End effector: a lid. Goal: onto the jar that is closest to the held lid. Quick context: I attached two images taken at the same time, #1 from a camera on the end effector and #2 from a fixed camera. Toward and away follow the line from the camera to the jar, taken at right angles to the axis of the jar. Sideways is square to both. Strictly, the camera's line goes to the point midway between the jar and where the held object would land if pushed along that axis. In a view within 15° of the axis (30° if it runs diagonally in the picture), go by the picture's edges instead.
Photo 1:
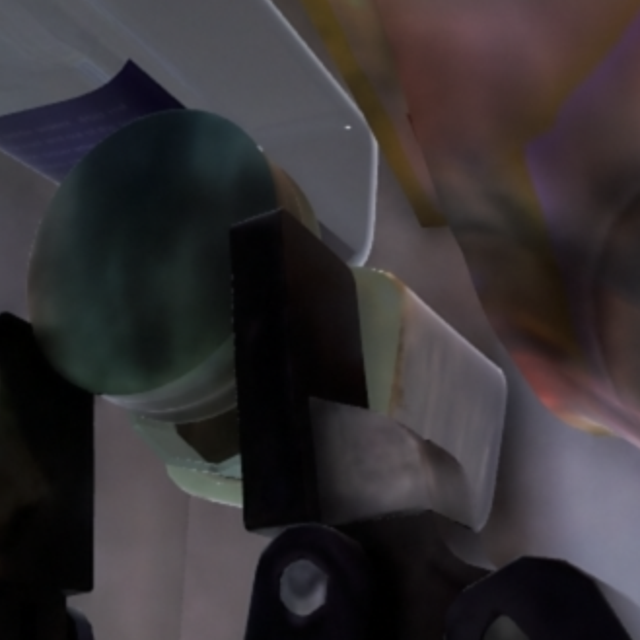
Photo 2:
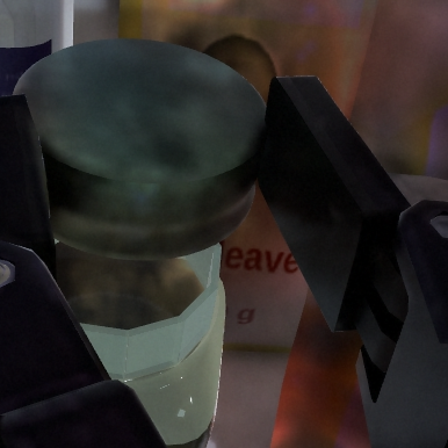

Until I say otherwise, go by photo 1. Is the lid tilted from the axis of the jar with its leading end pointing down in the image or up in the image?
Down
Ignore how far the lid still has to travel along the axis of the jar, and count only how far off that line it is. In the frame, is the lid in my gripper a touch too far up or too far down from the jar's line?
up
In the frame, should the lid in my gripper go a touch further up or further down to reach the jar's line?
down
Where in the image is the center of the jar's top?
(212, 355)
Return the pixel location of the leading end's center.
(194, 283)
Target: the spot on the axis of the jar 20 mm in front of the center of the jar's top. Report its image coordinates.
(140, 325)
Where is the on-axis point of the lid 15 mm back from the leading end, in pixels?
(140, 247)
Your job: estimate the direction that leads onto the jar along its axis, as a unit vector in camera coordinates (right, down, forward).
[0.51, 0.25, 0.82]
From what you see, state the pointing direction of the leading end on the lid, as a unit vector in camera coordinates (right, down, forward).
[0.49, 0.30, 0.82]
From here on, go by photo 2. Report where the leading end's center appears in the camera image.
(132, 175)
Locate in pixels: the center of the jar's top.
(115, 251)
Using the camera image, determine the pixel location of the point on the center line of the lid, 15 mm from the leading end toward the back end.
(140, 104)
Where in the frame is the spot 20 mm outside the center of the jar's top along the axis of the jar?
(121, 165)
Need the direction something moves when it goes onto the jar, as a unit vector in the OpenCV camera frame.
[-0.07, 0.72, 0.69]
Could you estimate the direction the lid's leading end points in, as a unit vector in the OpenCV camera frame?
[-0.09, 0.75, 0.65]
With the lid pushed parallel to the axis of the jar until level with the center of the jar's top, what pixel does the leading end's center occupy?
(129, 217)
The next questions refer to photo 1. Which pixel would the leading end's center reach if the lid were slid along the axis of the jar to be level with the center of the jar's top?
(227, 301)
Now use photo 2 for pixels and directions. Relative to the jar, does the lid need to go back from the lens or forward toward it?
Forward toward the lens, 9.3 mm.
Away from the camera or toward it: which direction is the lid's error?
Away from the camera.
